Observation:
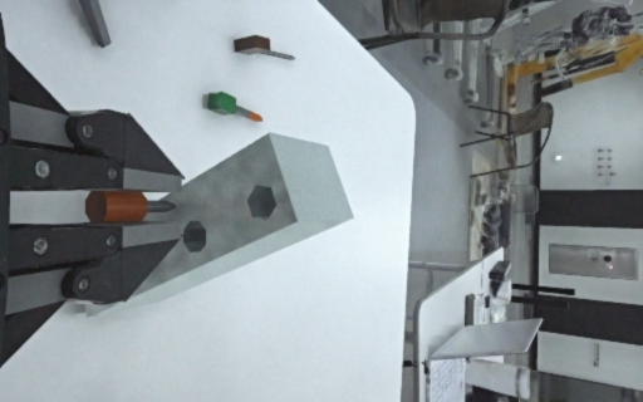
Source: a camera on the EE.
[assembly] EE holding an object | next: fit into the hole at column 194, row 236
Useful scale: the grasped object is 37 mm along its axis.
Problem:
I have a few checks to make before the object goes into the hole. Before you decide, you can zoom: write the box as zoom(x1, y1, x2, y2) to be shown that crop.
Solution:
zoom(10, 110, 210, 310)
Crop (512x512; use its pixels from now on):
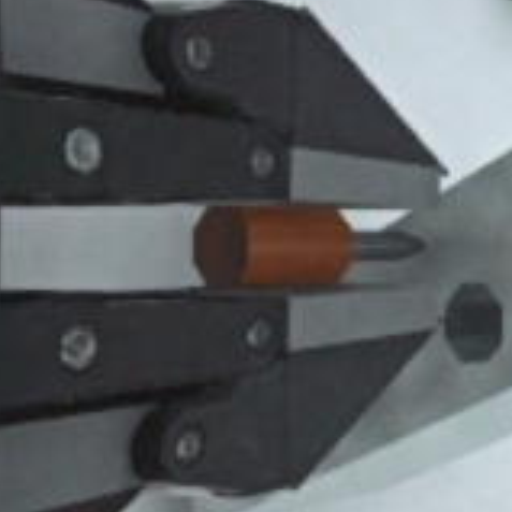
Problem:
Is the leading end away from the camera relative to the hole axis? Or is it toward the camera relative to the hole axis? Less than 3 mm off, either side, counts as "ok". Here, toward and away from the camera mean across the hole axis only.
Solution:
Away
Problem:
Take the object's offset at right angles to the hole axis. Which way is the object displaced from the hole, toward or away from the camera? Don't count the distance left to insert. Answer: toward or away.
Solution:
away
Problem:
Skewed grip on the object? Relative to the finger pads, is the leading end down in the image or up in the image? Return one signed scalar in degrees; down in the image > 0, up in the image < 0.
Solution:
-1
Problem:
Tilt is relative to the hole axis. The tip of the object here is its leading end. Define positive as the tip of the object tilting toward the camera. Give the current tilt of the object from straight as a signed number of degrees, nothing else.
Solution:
-3
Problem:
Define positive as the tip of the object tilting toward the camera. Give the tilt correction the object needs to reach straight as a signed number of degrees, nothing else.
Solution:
3
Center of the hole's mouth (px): (473, 323)
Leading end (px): (421, 245)
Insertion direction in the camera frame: [0.51, 0.01, 0.86]
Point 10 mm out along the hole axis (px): (424, 327)
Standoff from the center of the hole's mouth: 0.6 mm
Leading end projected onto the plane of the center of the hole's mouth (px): (424, 245)
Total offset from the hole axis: 17.2 mm
